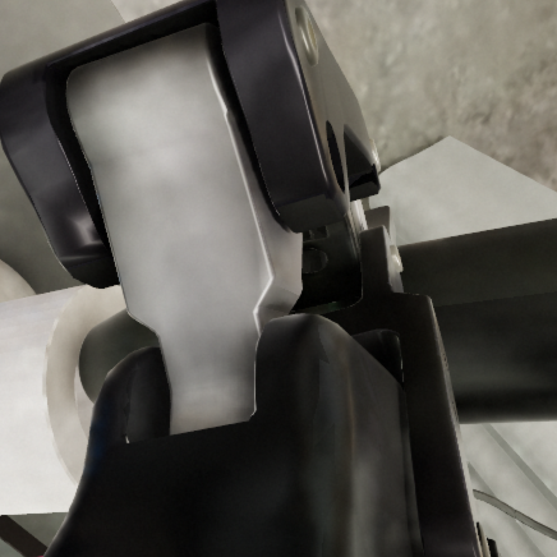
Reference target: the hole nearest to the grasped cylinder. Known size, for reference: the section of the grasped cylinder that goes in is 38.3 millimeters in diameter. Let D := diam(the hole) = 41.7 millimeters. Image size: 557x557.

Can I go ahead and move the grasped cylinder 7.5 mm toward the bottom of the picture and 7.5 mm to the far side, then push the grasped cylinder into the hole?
No. Tilt the grasped cylinder's tail end 2° toward the top of the picture and 6° to the far side, pivoting on its leading end. Then make that move, and guide it straight in.
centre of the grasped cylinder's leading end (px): [107, 366]
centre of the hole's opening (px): [121, 391]
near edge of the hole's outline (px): [75, 399]
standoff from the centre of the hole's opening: 1.5 mm
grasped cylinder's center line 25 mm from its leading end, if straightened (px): [184, 355]
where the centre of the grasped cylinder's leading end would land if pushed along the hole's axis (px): [102, 367]
